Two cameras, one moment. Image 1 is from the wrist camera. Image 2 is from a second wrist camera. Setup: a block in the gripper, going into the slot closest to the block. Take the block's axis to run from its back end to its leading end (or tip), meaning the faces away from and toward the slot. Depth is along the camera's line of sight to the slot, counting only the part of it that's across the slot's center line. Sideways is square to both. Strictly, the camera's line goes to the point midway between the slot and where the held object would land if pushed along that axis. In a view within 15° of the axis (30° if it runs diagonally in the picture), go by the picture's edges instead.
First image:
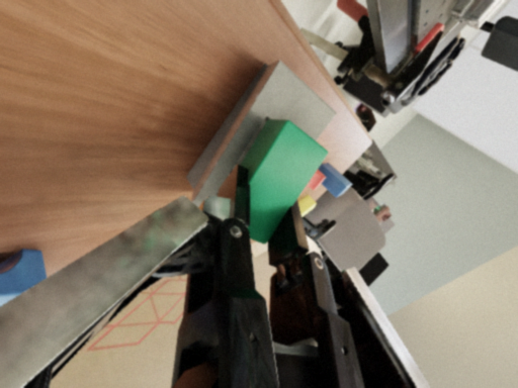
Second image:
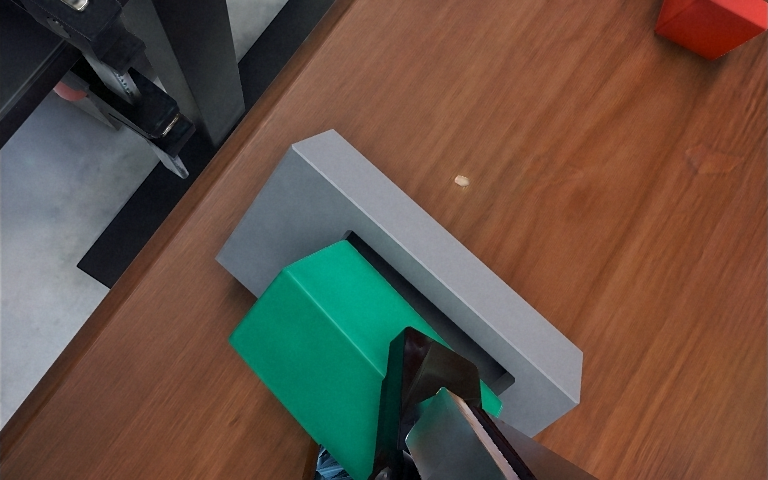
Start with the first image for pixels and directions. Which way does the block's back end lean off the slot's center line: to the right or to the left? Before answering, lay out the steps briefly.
Leading end at [259, 174]
20 mm back along its center line: [270, 183]
If it were straight, that would be at [267, 187]
The difference has a component of 4.7 px to the right
At about 1.88 px/mm, that's 4.7 / 1.88 = 2.5 mm
Its back end leans asin(2.5 / 20) = 7° that way, so its leading end points to the left
=> right

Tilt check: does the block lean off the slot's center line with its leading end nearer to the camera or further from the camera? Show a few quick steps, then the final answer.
If it were straight, the block would be seen about 24° from end-on
It's seen about 22° from end-on
Its back end leans 24 - 22 = 2° nearer to the camera, so its leading end points further from the camera
=> further

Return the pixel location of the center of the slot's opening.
[258, 170]

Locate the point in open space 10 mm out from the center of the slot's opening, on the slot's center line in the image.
[261, 175]

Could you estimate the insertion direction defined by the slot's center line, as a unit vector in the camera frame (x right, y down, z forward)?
[-0.19, -0.45, 0.87]

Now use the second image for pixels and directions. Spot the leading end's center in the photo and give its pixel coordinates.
[391, 349]

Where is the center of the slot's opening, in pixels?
[400, 335]

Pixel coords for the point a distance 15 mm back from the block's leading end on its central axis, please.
[366, 373]

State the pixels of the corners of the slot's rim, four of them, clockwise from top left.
[349, 227], [518, 380], [448, 436], [293, 295]

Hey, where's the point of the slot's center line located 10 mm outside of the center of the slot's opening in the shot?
[388, 353]

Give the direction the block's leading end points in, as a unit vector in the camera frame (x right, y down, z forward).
[0.43, -0.22, 0.88]

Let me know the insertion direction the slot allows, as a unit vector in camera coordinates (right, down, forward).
[0.34, -0.33, 0.88]

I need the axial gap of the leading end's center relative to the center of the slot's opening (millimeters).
7.4

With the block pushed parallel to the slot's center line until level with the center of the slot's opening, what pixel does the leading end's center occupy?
[400, 336]

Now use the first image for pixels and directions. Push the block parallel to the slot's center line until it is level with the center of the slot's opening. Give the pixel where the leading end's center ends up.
[257, 169]
